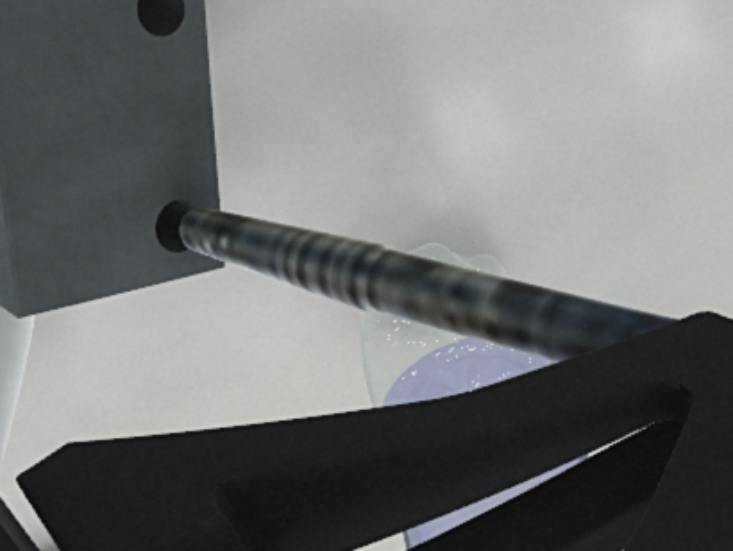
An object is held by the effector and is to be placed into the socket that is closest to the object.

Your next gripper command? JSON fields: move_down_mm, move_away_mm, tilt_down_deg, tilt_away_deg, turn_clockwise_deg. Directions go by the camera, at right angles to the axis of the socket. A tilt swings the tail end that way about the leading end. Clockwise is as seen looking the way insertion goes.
{"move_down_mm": 0.6, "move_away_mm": 0.0, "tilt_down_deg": 1, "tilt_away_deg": -5, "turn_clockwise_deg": 0}
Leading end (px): [193, 227]
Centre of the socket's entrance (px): [179, 226]
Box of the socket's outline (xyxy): [155, 199, 201, 252]
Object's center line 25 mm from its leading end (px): [279, 251]
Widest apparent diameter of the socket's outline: 54 px
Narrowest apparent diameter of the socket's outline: 45 px
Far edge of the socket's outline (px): [200, 232]
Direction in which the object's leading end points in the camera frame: [-0.65, -0.11, 0.75]
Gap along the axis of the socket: 5.2 mm
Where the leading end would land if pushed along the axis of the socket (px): [180, 223]
